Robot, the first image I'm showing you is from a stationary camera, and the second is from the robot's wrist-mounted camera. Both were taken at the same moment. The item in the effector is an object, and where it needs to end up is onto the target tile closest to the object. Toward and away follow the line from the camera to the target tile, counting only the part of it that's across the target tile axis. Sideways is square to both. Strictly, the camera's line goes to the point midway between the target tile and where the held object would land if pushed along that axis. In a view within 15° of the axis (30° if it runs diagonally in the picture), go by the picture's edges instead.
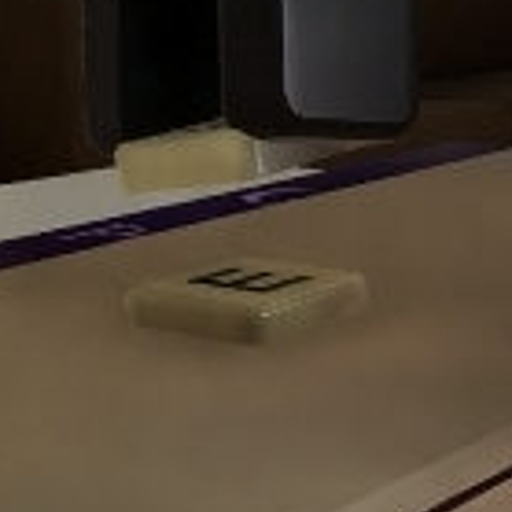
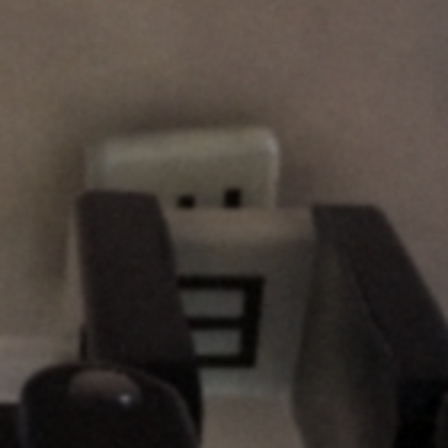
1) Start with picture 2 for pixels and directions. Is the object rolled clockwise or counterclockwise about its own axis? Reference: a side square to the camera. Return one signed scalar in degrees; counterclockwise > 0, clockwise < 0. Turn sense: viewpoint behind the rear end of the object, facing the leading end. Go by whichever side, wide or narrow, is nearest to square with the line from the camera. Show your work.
Across its leading end, its midline runs from (111, 288) to (311, 288)
Square to the camera, that would run from (113, 304) to (311, 272)
So it's rolled about 12° clockwise
So: -12
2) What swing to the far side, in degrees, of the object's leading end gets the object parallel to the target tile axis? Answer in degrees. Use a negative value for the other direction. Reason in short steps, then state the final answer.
Leading end at (211, 288)
10 mm back along its center line: (223, 355)
If it were straight, that would be at (238, 349)
The difference has a component of 0.8 px to the far side
At about 8.6 px/mm, that's 0.8 / 8.6 = 0.1 mm
Its rear end leans asin(0.1 / 10) = 1° that way, so its leading end points to the near side
So: 1
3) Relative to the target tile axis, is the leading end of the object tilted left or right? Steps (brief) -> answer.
Leading end at (211, 288)
10 mm back along its center line: (223, 355)
If it were straight, that would be at (238, 349)
The difference has a component of 16.2 px left
At about 10.92 px/mm, that's 16.2 / 10.92 = 1.5 mm
Its rear end leans asin(1.5 / 10) = 9° that way, so its leading end points right
So: right
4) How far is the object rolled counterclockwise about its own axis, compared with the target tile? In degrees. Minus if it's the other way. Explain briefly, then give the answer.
Across its leading end, its midline runs from (111, 288) to (311, 288)
Matched to the target tile, that would run from (111, 288) to (311, 288)
So it's rolled about 0°
So: 0
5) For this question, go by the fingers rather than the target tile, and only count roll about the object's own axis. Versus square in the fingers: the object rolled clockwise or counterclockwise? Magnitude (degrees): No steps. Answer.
counterclockwise, 3°
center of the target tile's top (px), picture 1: (245, 280)
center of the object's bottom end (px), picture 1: (243, 170)
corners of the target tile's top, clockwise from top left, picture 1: (117, 287), (239, 255), (373, 272), (252, 309)
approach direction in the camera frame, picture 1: [0.06, 0.92, 0.39]
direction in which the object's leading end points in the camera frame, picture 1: [0.20, 0.92, 0.33]
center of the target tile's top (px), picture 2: (184, 229)
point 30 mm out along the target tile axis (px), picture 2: (264, 411)
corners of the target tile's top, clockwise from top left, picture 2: (93, 153), (283, 139), (270, 300), (89, 314)
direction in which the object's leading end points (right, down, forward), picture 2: [0.02, -0.52, 0.86]
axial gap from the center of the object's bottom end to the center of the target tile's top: 11.4 mm
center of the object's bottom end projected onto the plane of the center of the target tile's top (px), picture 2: (183, 225)
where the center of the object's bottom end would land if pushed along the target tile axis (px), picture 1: (247, 279)
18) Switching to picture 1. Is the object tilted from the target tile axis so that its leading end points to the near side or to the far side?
near side
